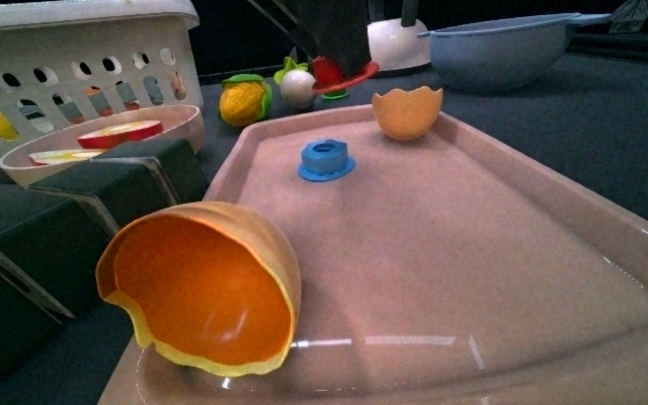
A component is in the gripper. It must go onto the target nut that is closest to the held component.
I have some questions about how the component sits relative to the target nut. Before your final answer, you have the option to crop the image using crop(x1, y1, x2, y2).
crop(280, 40, 440, 200)
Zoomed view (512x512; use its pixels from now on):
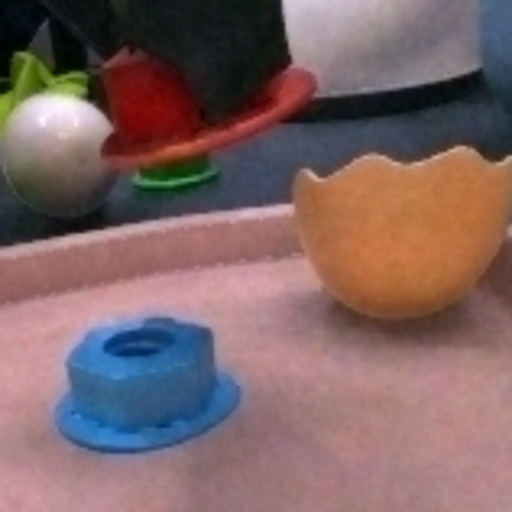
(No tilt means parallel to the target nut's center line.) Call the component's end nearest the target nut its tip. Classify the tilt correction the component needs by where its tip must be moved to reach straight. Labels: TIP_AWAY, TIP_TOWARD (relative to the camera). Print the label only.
TIP_TOWARD
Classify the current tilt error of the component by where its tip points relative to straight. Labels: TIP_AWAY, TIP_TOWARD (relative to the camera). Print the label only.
TIP_AWAY
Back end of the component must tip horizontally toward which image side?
Right
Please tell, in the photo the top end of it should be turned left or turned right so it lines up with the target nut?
right
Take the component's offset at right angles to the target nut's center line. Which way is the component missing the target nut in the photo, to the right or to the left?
It's missing it to the right.
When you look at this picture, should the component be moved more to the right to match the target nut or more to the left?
left
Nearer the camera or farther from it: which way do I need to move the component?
Nearer the camera.
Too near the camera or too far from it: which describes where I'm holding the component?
Too far from it.
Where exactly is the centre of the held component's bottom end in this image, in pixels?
[207, 125]
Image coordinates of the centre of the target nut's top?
[139, 342]
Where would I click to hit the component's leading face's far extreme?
[199, 104]
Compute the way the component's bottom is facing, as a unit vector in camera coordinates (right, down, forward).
[0.31, 0.76, 0.57]
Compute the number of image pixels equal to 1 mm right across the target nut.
5.7
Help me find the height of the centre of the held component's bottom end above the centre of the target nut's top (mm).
32.4
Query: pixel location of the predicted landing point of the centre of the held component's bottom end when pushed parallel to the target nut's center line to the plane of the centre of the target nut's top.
[221, 324]
